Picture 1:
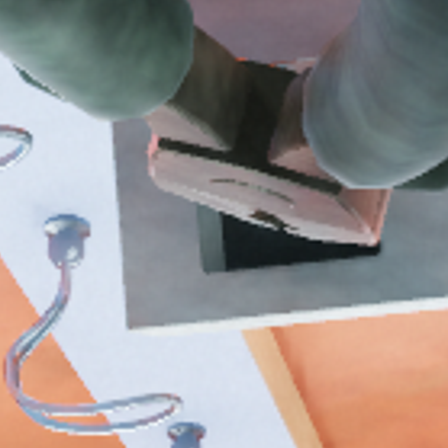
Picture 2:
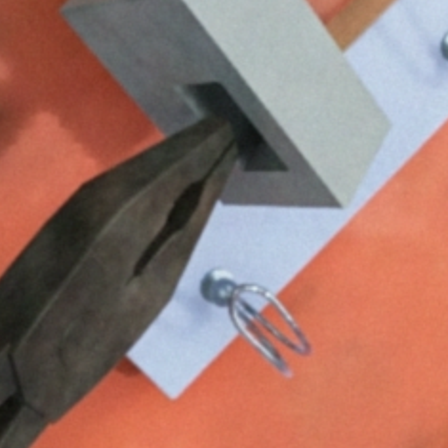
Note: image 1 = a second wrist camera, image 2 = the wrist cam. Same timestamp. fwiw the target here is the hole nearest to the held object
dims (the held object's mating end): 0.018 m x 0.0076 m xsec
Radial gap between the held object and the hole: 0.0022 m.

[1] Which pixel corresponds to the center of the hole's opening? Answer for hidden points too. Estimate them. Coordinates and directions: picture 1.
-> [286, 216]
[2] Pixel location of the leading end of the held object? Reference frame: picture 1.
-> [288, 213]
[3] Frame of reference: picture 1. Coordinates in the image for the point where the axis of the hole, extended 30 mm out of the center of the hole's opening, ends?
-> [242, 190]
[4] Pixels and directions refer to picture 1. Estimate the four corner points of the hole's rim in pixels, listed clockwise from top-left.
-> [193, 178], [371, 157], [382, 255], [202, 274]
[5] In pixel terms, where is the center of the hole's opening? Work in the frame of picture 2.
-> [231, 128]
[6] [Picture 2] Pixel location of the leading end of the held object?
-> [225, 133]
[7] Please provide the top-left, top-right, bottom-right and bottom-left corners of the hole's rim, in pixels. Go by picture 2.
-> [172, 85], [219, 81], [290, 171], [242, 171]
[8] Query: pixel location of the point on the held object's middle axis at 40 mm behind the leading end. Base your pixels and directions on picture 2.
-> [73, 305]
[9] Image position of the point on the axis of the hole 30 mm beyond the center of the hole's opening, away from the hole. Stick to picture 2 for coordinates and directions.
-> [141, 268]
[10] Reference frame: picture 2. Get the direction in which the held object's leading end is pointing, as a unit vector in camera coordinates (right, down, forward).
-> [0.57, -0.62, 0.54]
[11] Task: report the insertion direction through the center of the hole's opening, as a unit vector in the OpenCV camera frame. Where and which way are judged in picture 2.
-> [0.47, -0.70, 0.53]
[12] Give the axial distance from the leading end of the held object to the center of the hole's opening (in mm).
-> 1.5 mm
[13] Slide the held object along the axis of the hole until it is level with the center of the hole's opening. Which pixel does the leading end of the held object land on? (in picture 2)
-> [229, 127]
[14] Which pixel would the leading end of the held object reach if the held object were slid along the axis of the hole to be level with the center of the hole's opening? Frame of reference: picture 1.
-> [289, 214]
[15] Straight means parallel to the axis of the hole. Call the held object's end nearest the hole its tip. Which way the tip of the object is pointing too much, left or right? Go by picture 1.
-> It points too much to the left.
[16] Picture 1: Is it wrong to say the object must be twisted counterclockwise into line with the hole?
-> No
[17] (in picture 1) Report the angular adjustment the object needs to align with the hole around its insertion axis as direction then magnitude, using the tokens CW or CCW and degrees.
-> CCW 20.7
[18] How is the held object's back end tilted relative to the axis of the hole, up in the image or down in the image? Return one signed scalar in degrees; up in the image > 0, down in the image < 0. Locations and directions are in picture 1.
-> 3.9
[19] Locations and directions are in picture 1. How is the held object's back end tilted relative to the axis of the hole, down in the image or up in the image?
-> Up
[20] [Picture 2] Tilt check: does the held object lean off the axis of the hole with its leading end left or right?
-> Right
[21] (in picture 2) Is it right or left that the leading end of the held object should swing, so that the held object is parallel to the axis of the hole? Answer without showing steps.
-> Left
